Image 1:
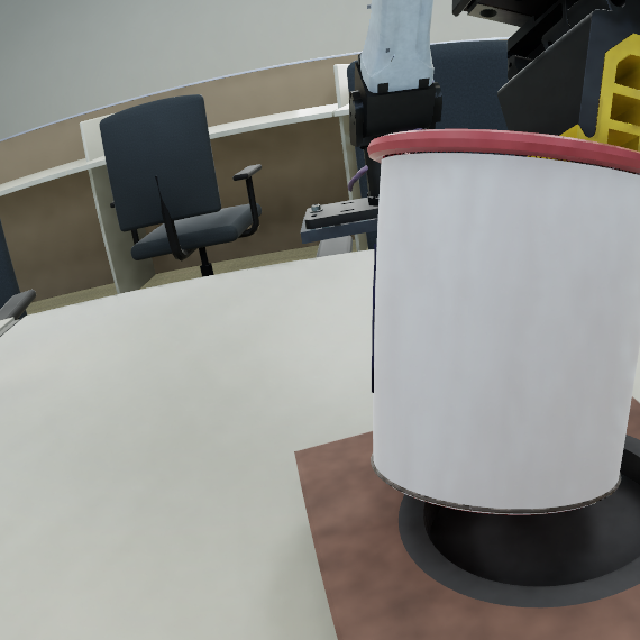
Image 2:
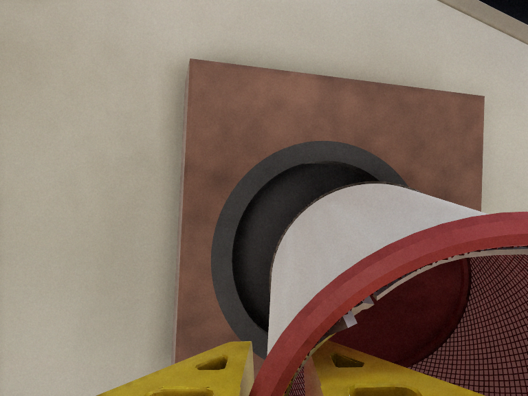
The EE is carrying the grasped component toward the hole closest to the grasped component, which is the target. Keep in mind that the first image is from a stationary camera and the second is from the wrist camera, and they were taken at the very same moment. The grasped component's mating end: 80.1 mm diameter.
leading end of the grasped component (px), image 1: (496, 468)
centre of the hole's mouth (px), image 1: (545, 500)
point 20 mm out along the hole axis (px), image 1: (542, 449)
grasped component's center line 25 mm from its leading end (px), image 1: (502, 392)
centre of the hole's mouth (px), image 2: (327, 256)
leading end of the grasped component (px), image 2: (369, 280)
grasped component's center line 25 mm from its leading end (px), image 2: (387, 306)
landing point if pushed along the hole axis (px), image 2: (355, 275)
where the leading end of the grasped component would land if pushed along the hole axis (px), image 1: (499, 498)
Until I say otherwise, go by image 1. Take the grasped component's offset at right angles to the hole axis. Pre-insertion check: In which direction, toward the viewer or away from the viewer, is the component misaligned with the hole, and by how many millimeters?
Away from the viewer, 3 mm
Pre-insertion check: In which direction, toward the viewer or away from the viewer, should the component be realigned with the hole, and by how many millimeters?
Toward the viewer, 3 mm
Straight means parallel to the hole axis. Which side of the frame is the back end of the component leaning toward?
Right
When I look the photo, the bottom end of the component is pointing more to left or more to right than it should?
left
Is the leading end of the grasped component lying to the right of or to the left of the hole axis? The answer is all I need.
left
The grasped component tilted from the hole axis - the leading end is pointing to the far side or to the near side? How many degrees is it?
15° to the near side
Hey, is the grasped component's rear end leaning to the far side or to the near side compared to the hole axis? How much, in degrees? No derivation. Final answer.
15° to the far side
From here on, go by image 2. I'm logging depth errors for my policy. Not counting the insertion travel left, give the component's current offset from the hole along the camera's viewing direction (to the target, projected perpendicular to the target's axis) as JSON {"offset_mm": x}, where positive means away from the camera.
{"offset_mm": 15}
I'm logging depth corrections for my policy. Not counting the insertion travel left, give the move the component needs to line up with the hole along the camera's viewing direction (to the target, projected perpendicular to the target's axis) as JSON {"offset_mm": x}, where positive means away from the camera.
{"offset_mm": -15}
